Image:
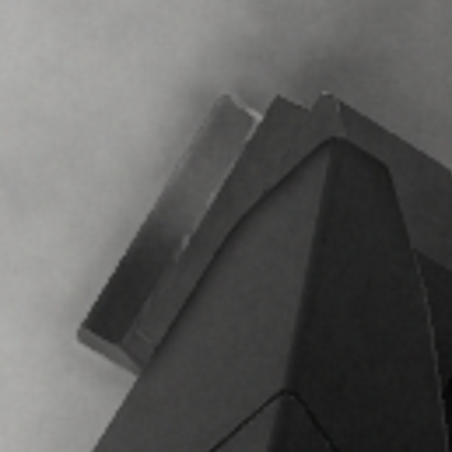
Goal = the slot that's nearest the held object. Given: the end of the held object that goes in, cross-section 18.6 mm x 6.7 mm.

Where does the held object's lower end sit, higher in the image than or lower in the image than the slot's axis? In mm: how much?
higher, 0.8 mm
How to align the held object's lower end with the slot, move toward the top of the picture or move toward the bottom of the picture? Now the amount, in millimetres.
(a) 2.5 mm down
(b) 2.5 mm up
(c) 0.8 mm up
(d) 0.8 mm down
d
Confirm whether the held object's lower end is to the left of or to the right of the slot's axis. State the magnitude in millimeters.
right, 2.8 mm
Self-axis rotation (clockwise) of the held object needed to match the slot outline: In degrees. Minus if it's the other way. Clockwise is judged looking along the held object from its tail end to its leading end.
0.5
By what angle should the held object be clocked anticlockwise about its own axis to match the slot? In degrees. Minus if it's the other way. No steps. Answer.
-0.5
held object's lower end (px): (245, 235)
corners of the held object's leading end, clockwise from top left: (276, 94), (353, 142), (214, 376), (135, 331)
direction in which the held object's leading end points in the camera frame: [-0.30, -0.10, 0.95]
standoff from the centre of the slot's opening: 2.7 mm
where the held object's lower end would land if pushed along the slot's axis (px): (231, 226)
